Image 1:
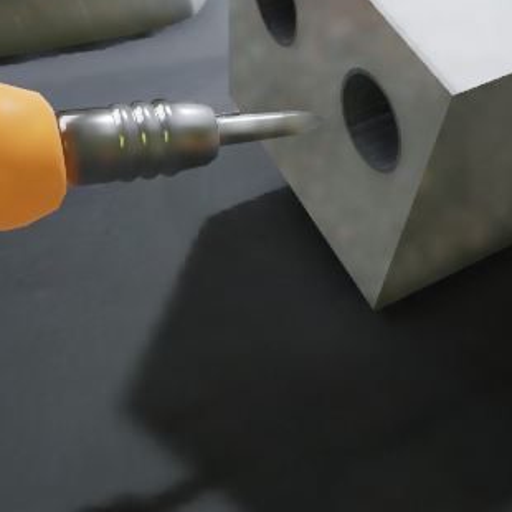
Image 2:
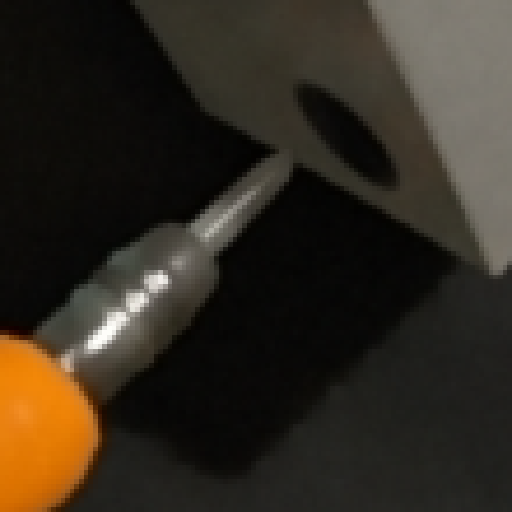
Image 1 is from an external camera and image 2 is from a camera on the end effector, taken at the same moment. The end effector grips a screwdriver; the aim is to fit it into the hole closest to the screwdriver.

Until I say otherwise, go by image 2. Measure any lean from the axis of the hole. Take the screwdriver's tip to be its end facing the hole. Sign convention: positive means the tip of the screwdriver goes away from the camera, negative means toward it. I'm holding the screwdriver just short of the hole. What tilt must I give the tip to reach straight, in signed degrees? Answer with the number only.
-12

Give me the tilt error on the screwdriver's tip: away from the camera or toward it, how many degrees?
Away from the camera, 12°

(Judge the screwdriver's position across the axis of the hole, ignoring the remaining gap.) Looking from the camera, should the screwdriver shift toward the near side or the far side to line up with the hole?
Far side

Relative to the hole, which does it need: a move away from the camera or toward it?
away

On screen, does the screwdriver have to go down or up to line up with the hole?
Down

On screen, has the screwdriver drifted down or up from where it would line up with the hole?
Up

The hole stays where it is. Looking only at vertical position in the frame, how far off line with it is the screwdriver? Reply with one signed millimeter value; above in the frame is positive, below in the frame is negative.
+3 mm
